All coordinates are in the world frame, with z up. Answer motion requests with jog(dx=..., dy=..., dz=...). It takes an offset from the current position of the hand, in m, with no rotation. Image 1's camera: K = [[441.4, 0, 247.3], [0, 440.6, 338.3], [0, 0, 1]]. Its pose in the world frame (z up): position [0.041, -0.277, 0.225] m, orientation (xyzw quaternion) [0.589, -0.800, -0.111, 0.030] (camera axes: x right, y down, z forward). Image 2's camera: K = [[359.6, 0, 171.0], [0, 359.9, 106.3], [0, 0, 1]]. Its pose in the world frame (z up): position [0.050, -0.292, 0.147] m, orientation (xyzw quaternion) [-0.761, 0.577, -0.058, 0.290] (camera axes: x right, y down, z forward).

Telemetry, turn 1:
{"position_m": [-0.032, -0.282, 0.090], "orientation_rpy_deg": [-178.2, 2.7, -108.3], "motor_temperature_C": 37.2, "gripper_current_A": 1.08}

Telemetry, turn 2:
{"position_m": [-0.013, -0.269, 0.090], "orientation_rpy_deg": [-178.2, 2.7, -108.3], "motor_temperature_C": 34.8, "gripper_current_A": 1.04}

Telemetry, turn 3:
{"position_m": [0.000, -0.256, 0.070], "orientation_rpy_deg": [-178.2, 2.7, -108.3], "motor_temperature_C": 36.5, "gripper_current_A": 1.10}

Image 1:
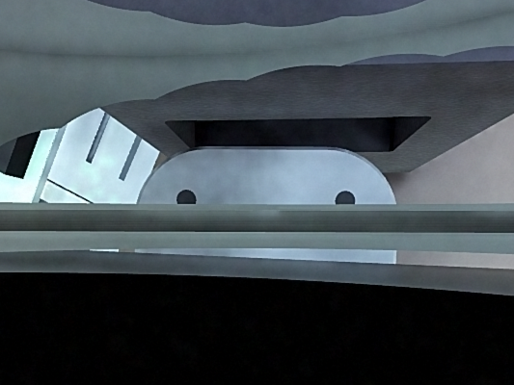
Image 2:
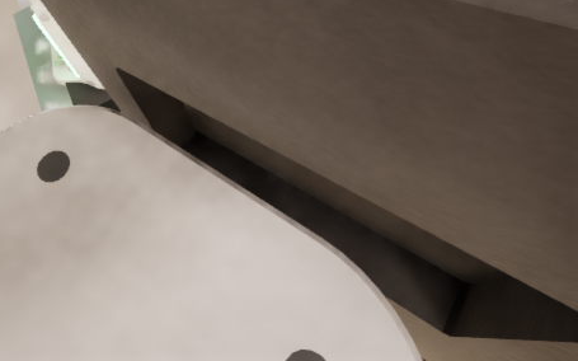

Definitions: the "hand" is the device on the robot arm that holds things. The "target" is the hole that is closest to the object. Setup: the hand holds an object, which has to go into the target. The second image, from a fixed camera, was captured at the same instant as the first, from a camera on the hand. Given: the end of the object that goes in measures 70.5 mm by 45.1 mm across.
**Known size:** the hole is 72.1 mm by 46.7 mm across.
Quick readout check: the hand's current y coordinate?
-0.256 m
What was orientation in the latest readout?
[-178.2, 2.7, -108.3]
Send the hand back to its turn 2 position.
jog(dx=-0.013, dy=-0.013, dz=0.020)
